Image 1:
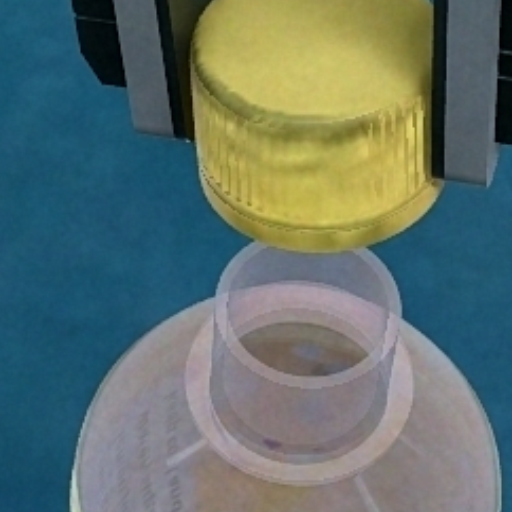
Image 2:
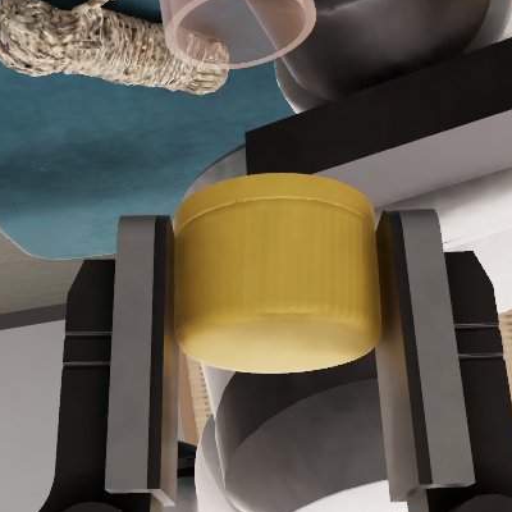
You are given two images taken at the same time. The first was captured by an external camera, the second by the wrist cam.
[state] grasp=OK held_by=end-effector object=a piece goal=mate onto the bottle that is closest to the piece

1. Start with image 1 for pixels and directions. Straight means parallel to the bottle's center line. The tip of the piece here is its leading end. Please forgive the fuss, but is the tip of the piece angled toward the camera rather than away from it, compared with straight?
Yes
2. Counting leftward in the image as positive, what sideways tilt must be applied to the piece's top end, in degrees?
-8°
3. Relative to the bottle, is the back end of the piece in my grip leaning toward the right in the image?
No
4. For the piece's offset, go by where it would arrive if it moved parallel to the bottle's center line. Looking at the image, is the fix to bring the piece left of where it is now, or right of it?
The fix is to bring it right.
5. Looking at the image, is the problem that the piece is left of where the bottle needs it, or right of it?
It's left of it.
